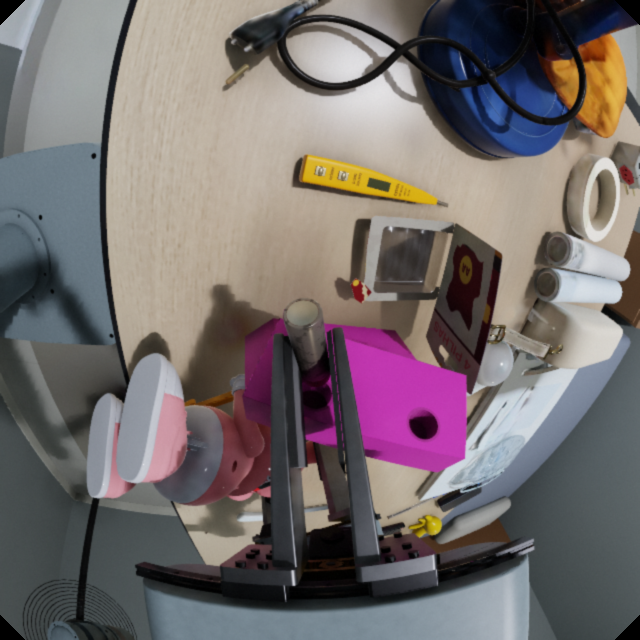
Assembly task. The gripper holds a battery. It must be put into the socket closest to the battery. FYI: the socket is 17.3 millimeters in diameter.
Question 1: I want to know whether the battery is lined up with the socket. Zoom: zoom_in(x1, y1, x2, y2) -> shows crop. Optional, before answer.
zoom_in(240, 300, 390, 450)
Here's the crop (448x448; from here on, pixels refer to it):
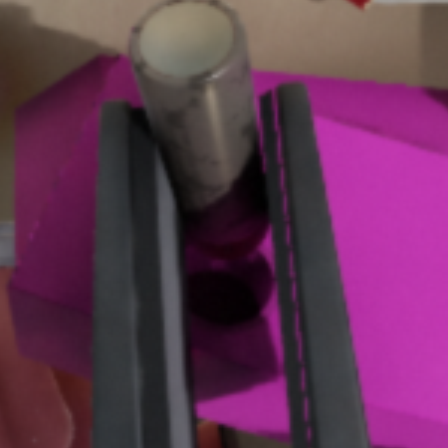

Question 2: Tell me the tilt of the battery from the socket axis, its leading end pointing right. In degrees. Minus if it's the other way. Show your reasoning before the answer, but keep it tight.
Leading end at (228, 225)
50 mm back along its center line: (186, 38)
If it were straight, that would be at (286, 17)
The difference has a component of 89.3 px left
At about 8.49 px/mm, that's 89.3 / 8.49 = 10.5 mm
Its back end leans asin(10.5 / 50) = 12° that way, so its leading end points right
=> 12

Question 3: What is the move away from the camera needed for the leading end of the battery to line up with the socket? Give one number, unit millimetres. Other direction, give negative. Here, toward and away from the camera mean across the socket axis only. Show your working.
Leading end at (228, 225), socket at (224, 279)
Gap along the axis ≈ 10.6 mm
Pushed straight in, it lands at (219, 255)
Its miss has a component of 21.7 px away from the camera
Scale that way ≈ 5.11 px/mm
Offset = 21.7 / 5.11 = 4.2 mm
=> -4.2

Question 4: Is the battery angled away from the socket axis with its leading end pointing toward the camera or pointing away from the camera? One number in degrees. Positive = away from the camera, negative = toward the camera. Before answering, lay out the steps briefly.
Leading end at (228, 225)
50 mm back along its center line: (186, 38)
If it were straight, that would be at (286, 17)
The difference has a component of 38.8 px toward the camera
At about 6.24 px/mm, that's 38.8 / 6.24 = 6.2 mm
Its back end leans asin(6.2 / 50) = 7° that way, so its leading end points away from the camera
=> 7
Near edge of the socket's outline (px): (211, 323)
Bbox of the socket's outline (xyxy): [173, 235, 273, 325]
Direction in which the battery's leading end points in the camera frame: [0.09, 0.59, 0.80]
